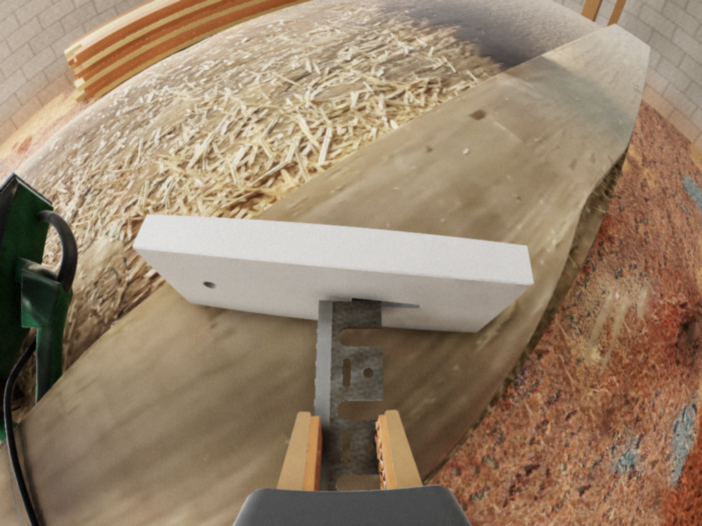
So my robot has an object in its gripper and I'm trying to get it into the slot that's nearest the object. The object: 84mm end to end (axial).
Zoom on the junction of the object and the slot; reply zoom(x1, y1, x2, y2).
zoom(180, 166, 540, 526)
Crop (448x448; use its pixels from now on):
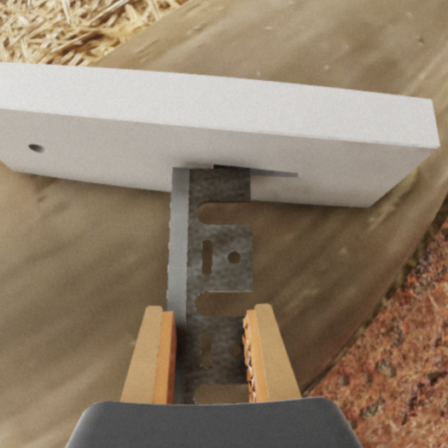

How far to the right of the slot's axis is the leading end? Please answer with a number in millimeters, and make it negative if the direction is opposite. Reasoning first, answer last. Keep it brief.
Leading end at x=210, y=169, slot at x=255, y=172
Gap along the axis ≈ 2.6 mm
Pushed straight in, it lands at x=211, y=161
Its miss has a component of 44.9 px to the left
Scale that way ≈ 3.07 px/mm
Offset = 44.9 / 3.07 = 14.6 mm
Answer: -14.6

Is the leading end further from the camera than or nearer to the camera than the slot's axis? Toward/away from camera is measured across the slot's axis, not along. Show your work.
Leading end at x=210, y=169, slot at x=255, y=172
Gap along the axis ≈ 2.6 mm
Pushed straight in, it lands at x=211, y=161
Its miss has a component of 6.9 px nearer to the camera
Scale that way ≈ 1.15 px/mm
Offset = 6.9 / 1.15 = 6.0 mm
Answer: nearer

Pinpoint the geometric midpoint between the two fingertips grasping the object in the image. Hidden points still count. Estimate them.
x=209, y=325

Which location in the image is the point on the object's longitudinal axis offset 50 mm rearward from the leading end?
x=209, y=330

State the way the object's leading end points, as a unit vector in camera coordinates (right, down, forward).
[0.01, -0.88, 0.48]

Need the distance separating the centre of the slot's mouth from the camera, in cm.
13.4 cm

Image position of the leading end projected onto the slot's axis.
x=255, y=179

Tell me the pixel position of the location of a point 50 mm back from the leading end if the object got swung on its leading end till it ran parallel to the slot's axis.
x=193, y=329

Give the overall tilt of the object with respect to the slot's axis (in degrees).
5°
